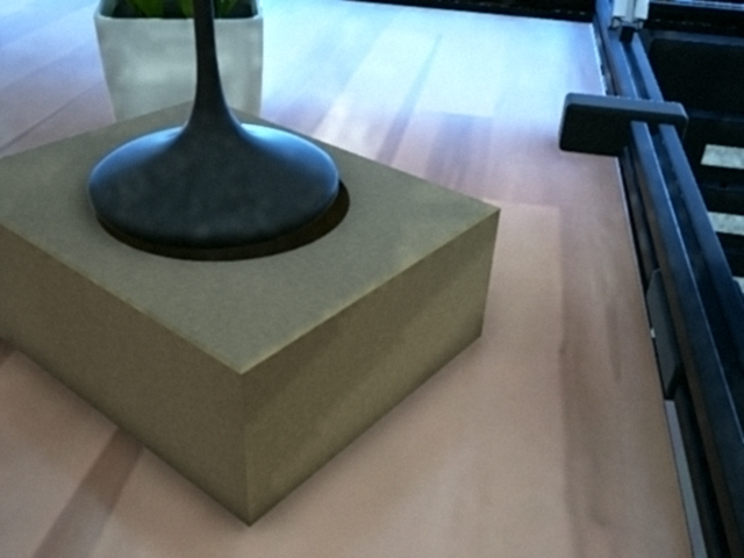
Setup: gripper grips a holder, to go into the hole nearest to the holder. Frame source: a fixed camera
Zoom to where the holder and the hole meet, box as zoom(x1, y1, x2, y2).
zoom(0, 0, 460, 460)
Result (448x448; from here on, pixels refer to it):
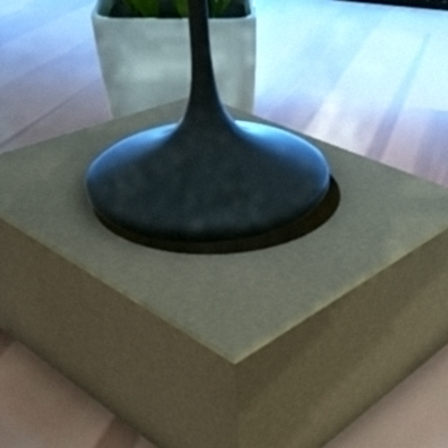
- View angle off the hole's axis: 63°

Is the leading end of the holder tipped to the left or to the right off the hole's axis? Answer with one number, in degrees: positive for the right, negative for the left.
1
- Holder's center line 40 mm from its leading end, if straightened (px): (202, 46)
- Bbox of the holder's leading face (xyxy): [87, 135, 329, 244]

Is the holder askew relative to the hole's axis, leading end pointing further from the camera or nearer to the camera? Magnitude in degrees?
Further, 1°
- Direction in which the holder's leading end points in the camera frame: [-0.04, 0.83, 0.55]
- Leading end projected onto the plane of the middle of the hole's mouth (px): (211, 185)
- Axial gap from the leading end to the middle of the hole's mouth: 1.0 mm

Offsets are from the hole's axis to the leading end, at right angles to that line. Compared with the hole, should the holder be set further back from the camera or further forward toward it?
Further forward

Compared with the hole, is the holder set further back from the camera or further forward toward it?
Further back
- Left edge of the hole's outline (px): (92, 197)
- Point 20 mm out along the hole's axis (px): (215, 126)
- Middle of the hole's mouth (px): (219, 192)
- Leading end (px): (211, 182)
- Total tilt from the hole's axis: 1°
